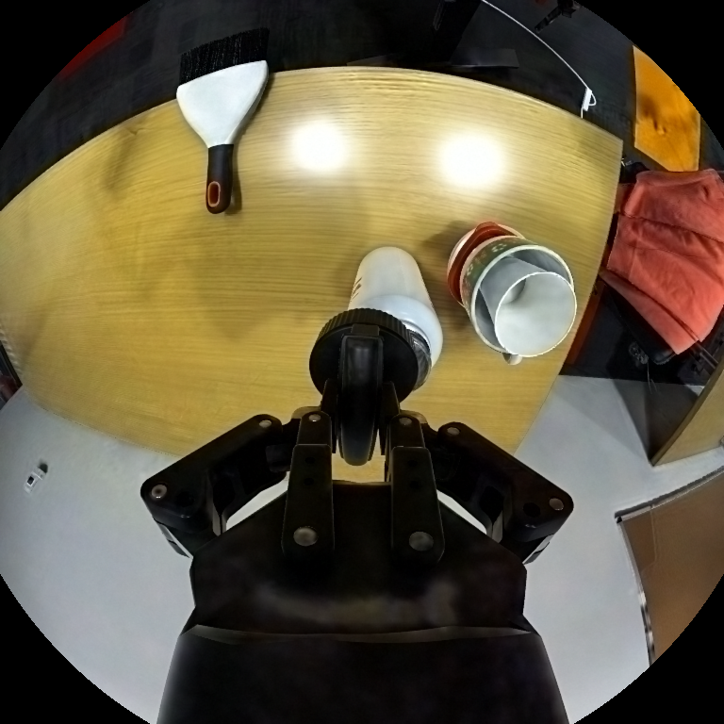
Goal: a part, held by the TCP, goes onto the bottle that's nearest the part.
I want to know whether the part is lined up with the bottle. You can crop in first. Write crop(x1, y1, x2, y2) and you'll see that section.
crop(260, 180, 540, 460)
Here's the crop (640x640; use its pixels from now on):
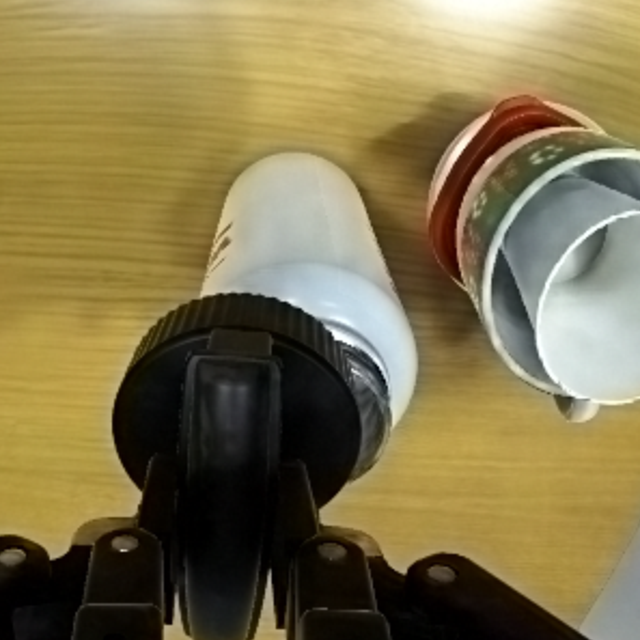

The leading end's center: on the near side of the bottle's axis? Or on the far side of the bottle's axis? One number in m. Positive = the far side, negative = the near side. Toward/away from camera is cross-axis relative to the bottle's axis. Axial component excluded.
-0.027

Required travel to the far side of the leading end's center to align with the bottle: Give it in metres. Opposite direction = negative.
0.027

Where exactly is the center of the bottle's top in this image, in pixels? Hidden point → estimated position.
(306, 431)

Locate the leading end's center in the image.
(240, 397)

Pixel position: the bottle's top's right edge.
(391, 433)

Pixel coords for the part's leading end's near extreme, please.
(239, 290)

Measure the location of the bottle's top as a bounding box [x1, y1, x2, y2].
[221, 357, 389, 494]

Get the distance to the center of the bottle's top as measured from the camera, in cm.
22.7 cm

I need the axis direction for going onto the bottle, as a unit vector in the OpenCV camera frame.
[0.07, -0.57, 0.82]

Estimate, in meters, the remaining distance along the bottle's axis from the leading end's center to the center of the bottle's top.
0.020 m

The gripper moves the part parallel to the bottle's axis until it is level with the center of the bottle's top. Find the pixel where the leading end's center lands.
(244, 362)
